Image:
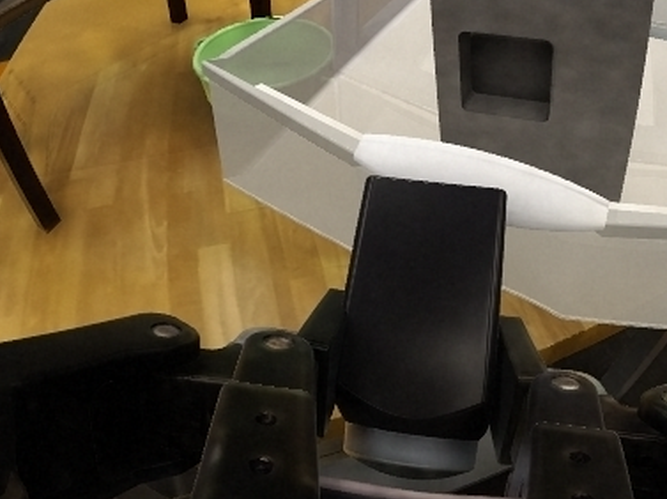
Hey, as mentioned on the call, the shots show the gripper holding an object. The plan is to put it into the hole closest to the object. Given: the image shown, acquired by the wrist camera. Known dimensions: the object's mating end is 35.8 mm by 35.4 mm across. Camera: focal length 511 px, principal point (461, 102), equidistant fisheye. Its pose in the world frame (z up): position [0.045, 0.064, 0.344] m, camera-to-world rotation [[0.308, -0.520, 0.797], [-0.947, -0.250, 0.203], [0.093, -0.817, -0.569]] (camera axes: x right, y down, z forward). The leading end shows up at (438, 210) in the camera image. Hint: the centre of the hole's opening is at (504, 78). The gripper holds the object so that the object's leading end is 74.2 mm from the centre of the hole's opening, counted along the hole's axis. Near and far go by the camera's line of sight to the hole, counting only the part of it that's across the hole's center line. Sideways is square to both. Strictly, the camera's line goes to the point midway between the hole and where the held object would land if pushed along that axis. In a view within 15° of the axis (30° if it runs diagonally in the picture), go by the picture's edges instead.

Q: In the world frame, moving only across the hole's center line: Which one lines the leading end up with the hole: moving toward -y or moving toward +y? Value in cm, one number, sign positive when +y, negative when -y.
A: 0.00
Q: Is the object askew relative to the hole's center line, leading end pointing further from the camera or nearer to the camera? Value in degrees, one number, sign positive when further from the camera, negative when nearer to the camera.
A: -16.7
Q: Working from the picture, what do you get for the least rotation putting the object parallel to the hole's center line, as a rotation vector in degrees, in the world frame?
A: [0, 20, -13]
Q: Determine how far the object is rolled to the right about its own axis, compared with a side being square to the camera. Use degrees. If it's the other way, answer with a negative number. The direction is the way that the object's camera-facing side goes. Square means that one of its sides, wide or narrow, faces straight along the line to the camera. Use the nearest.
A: -6.1
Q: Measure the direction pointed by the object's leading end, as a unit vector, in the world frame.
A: [0.92, 0.21, 0.34]
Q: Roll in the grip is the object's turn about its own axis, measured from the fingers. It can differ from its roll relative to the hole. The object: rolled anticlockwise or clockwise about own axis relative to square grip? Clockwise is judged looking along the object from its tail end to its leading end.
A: Anticlockwise
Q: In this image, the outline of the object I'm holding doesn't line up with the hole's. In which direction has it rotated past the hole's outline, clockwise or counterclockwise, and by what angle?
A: Clockwise, 6.4°.
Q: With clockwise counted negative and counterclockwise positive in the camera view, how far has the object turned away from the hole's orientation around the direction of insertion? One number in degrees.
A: -6.4°
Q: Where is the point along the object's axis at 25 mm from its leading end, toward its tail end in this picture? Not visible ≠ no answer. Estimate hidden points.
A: (425, 298)
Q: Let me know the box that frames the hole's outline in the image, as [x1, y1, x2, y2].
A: [457, 30, 553, 123]
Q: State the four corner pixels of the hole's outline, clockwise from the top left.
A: (457, 30), (553, 40), (548, 123), (461, 110)
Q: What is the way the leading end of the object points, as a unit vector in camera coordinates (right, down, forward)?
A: [0.11, -0.81, 0.58]
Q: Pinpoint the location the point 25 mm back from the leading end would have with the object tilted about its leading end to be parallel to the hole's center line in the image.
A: (403, 278)
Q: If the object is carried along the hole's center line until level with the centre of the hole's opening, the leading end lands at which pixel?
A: (504, 78)
